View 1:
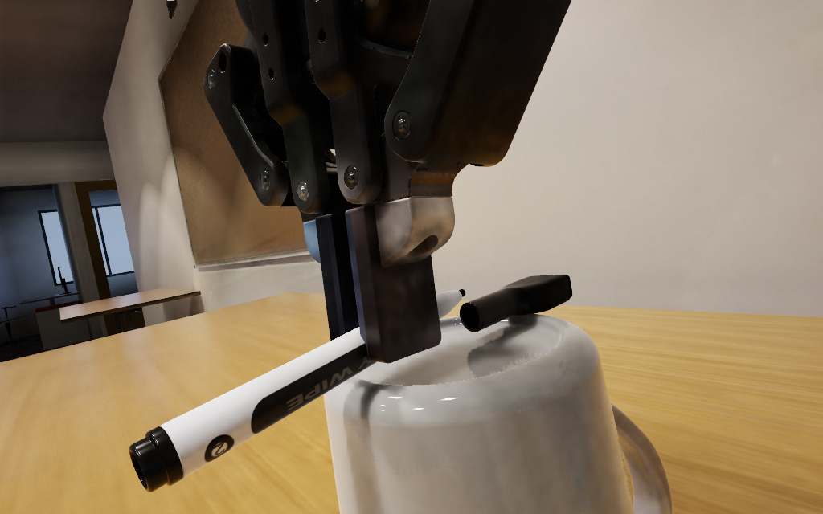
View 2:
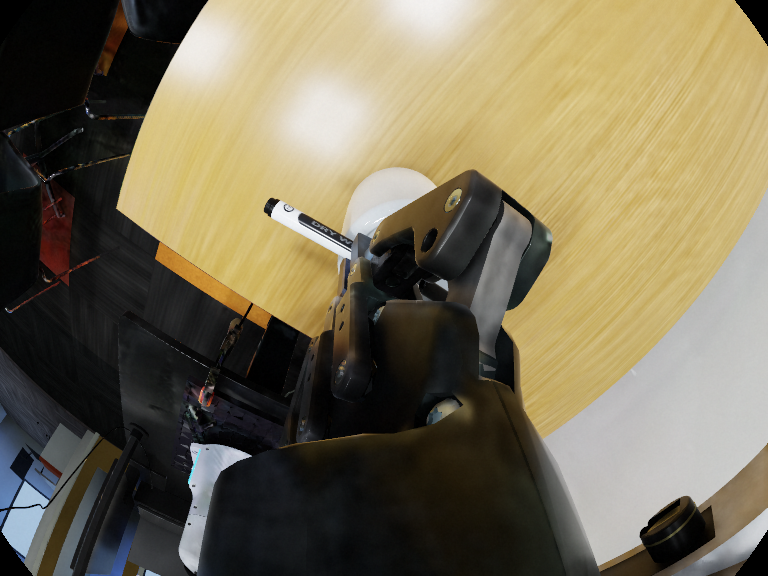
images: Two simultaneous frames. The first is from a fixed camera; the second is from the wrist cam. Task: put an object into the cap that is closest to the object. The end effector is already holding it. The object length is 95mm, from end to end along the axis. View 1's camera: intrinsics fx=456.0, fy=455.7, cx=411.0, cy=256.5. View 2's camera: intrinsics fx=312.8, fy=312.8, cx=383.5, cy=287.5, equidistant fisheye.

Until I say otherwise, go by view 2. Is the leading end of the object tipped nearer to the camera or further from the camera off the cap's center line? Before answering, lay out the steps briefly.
If it were straight, the object would be seen about 67° from end-on
It's seen about 74° from end-on
Its tail end leans 74 - 67 = 7° further from the camera, so its leading end points nearer to the camera
Answer: Nearer

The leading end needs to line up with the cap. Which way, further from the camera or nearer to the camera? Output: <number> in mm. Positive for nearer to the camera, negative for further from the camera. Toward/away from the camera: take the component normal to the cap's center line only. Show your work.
View 2: leading end at (423, 291), cap at (421, 284)
View 1: leading end at (465, 290), cap at (470, 317)
Let g be the gap along the axis, d the offset away from view 2's camera, and s the offset downward in view 2
s ≈ 3.0 mm
In view 2 it looks -3.0 mm out along the axis: 0.93 g + 0.37 d = -3.0
In view 1 it looks -8.3 mm across the axis (down is positive): 1.0 d - 0.03 s = -8.3
Solving: g = 0.0 mm, d = -8.2 mm
Answer: -8.2

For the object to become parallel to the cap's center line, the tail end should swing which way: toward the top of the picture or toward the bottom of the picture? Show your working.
Leading end at (423, 291)
50 mm back along its center line: (341, 245)
If it were straight, that would be at (343, 243)
The difference has a component of 3.1 px toward the bottom of the picture
At about 1.97 px/mm, that's 3.1 / 1.97 = 1.6 mm
Its tail end leans asin(1.6 / 50) = 2° that way, so its leading end points toward the top of the picture
Answer: Up

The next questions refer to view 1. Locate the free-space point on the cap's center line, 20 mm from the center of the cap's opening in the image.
(425, 336)

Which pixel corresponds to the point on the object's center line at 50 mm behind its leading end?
(342, 358)

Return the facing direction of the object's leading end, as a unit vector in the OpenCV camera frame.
[0.68, -0.27, 0.68]

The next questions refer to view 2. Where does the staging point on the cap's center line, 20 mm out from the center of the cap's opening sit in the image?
(392, 266)

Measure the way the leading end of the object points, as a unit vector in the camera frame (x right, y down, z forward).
[0.86, 0.48, 0.17]

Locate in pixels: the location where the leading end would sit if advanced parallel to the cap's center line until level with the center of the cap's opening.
(423, 291)

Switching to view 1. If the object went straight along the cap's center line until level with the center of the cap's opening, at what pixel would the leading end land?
(465, 290)

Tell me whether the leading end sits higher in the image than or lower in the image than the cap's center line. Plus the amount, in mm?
Higher, 8.4 mm

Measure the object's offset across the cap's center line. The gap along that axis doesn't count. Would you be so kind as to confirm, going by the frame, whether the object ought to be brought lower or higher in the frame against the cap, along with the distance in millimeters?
Lower, 8.4 mm
